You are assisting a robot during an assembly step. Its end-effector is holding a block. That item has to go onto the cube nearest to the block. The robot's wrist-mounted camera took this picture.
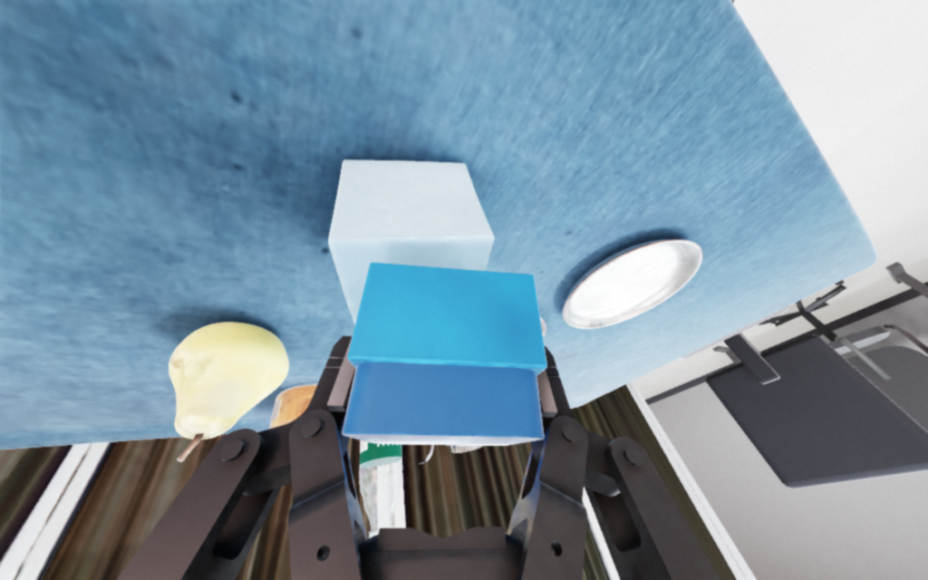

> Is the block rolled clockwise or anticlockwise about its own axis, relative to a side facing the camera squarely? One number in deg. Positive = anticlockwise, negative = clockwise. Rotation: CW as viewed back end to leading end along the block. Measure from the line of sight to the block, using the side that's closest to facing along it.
-3
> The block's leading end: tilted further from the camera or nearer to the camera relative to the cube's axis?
nearer
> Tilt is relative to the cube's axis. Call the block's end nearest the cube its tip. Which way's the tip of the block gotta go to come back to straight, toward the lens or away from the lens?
Away
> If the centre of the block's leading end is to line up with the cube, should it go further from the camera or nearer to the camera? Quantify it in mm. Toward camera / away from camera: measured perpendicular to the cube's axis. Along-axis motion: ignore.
2.1 mm further
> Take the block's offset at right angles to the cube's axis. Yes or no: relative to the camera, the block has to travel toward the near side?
No
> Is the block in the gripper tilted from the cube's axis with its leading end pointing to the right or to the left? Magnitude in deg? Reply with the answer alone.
12° right
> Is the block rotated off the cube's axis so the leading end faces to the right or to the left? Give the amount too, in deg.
12° right
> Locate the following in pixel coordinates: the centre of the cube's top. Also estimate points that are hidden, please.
(416,295)
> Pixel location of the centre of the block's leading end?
(448,307)
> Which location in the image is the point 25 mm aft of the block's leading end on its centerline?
(446,359)
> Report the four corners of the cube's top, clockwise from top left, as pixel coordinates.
(326,244), (493,239), (470,326), (357,337)
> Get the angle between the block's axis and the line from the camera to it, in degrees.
62
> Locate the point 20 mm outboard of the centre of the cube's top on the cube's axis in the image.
(420,329)
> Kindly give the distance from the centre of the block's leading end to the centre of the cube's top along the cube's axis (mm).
11.7
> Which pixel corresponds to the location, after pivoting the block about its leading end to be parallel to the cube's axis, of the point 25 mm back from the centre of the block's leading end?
(458,355)
